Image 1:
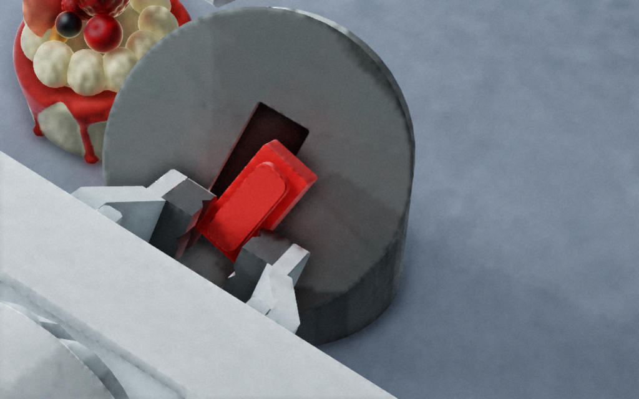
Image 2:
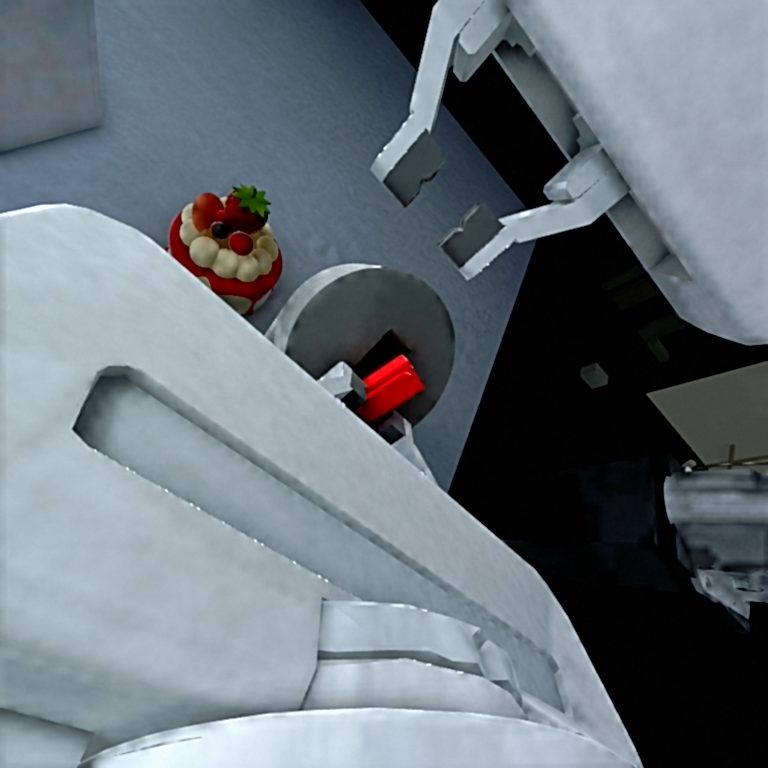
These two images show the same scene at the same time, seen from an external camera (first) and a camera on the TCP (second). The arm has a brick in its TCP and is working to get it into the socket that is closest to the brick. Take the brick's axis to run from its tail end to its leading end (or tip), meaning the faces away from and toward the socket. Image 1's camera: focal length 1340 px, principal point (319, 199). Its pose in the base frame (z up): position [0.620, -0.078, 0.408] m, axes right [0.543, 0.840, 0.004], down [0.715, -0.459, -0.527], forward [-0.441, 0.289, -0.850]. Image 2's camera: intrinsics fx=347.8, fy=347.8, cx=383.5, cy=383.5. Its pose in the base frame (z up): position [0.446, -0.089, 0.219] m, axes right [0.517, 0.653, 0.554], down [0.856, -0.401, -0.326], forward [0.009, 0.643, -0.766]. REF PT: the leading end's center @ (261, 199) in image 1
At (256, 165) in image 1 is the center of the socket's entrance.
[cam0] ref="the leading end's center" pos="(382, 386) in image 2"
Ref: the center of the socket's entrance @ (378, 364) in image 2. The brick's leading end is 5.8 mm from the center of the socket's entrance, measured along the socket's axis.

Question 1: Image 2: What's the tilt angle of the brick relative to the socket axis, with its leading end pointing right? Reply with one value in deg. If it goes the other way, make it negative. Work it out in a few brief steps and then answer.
Leading end at (382, 386)
10 mm back along its center line: (387, 393)
If it were straight, that would be at (391, 393)
The difference has a component of 3.7 px left
At about 2.06 px/mm, that's 3.7 / 2.06 = 1.8 mm
Its tail end leans asin(1.8 / 10) = 10° that way, so its leading end points right
Answer: 10

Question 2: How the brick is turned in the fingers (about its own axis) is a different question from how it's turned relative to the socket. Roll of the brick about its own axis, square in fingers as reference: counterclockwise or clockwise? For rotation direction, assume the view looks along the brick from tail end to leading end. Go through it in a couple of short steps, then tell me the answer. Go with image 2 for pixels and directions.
Across its leading end, its midline runs from (354, 404) to (410, 367)
Square in the fingers, that would run from (358, 409) to (406, 362)
So it's rolled about 12° clockwise
Answer: Clockwise

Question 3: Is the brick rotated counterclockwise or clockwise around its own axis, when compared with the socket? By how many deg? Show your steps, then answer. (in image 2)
Across its leading end, its midline runs from (354, 404) to (410, 367)
Matched to the socket, that would run from (358, 408) to (406, 363)
So it's rolled about 11° clockwise
Answer: 11 degrees clockwise

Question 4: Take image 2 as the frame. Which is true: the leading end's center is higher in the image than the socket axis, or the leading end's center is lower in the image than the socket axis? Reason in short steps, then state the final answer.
Leading end at (382, 386), socket at (378, 364)
Gap along the axis ≈ 5.8 mm
Pushed straight in, it lands at (377, 382)
Its miss has a component of 17.7 px down in the image
Scale that way ≈ 1.94 px/mm
Offset = 17.7 / 1.94 = 9.1 mm
Answer: Lower
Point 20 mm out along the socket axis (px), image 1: (246, 173)
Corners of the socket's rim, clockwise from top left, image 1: (258, 100), (310, 130), (253, 228), (202, 199)
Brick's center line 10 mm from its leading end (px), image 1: (250, 205)
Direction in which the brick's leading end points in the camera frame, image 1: [0.26, -0.18, 0.95]
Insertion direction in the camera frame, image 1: [0.09, -0.14, 0.99]
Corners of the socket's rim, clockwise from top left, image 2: (391, 328), (411, 351), (366, 398), (343, 378)
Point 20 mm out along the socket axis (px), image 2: (396, 377)
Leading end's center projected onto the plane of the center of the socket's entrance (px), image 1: (264, 196)
